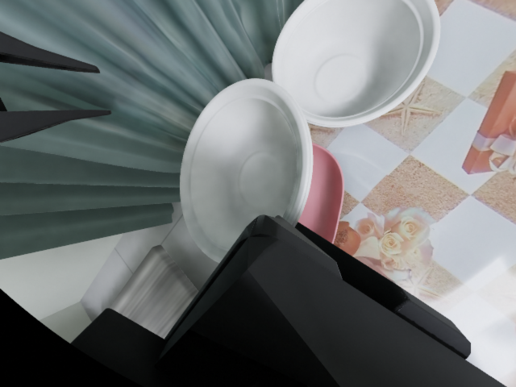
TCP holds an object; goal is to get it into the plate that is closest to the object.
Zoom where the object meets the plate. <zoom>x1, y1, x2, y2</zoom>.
<zoom>160, 30, 440, 310</zoom>
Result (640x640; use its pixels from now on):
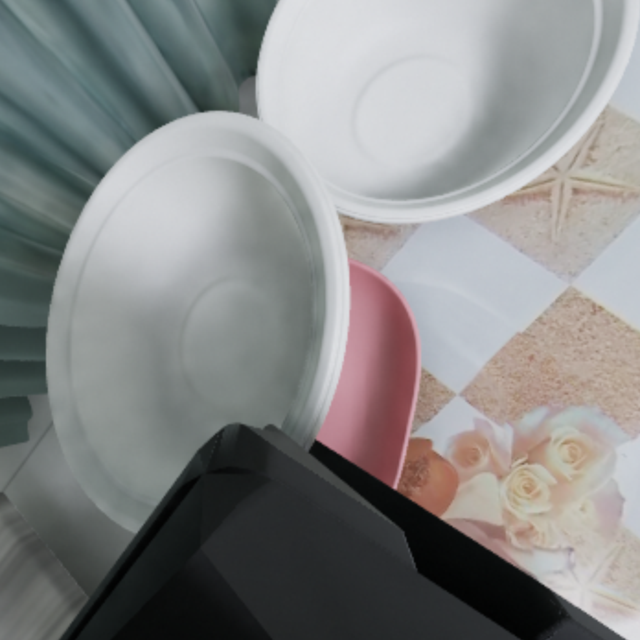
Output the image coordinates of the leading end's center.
(228, 344)
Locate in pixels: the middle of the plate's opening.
(250, 396)
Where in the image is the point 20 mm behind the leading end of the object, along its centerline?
(194, 337)
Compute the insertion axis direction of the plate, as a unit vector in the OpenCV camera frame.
[0.32, -0.01, 0.95]
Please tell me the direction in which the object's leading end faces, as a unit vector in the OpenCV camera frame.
[0.64, 0.07, 0.77]
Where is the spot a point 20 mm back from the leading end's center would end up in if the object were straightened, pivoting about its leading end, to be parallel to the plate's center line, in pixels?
(211, 341)
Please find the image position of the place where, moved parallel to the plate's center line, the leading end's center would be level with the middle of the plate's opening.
(246, 348)
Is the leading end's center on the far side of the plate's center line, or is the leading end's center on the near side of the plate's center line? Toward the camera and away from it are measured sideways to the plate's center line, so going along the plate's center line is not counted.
far side
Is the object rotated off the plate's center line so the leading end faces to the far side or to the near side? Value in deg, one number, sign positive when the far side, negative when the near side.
-21
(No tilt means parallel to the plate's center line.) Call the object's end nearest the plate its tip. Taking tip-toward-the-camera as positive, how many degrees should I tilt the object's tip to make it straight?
-21 degrees
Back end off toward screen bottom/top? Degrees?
Toward screen top, 5°
